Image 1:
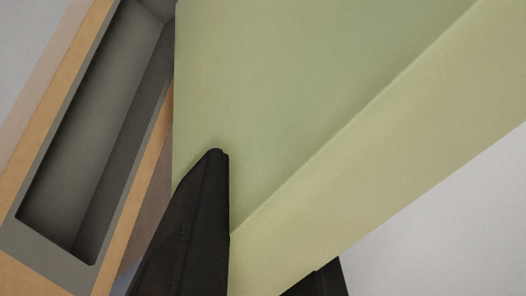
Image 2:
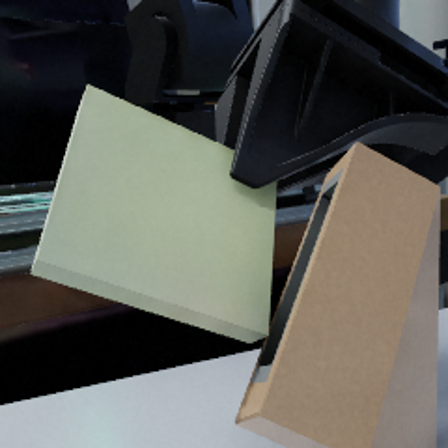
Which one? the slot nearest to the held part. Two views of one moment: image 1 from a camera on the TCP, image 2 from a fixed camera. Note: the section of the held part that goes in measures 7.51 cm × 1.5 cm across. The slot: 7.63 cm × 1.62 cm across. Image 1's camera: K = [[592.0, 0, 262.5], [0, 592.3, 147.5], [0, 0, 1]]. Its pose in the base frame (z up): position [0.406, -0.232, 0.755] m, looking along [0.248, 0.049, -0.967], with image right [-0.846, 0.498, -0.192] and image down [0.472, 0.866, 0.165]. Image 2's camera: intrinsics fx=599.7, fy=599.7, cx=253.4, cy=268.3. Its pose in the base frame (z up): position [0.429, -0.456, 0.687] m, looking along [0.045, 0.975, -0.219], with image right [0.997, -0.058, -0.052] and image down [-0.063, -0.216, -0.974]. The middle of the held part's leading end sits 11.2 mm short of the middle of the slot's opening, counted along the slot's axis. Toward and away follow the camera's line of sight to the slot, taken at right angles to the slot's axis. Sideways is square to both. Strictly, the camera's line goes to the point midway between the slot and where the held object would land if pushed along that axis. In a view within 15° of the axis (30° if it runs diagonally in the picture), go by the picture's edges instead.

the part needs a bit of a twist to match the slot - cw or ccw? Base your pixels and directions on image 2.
cw

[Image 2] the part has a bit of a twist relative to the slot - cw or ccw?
ccw

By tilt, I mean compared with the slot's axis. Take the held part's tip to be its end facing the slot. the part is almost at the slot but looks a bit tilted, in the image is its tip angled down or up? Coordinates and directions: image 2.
its tip is angled up.

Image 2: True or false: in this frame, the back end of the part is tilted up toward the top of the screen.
False

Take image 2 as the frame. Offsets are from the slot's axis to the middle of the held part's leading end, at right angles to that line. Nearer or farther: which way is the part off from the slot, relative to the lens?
Farther

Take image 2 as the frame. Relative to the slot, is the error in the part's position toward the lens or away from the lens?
Away from the lens

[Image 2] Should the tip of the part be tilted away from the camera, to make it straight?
No
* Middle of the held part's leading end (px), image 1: (204, 136)
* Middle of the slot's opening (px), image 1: (124, 83)
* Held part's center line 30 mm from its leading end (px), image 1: (292, 33)
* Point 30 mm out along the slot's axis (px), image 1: (206, 13)
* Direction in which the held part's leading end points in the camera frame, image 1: [-0.55, 0.56, 0.62]
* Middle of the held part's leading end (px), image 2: (264, 252)
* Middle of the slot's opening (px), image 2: (299, 270)
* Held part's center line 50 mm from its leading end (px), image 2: (138, 210)
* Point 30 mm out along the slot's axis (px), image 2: (223, 232)
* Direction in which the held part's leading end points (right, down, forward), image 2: [0.89, 0.28, 0.36]
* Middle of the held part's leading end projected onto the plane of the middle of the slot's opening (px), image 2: (290, 264)
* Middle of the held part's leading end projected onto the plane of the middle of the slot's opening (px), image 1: (175, 154)

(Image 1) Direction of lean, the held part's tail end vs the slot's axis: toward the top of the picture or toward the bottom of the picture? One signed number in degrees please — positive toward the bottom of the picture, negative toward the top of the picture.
-13

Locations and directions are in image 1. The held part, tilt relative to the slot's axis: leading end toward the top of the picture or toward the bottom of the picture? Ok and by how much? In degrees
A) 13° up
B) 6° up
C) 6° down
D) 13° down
D
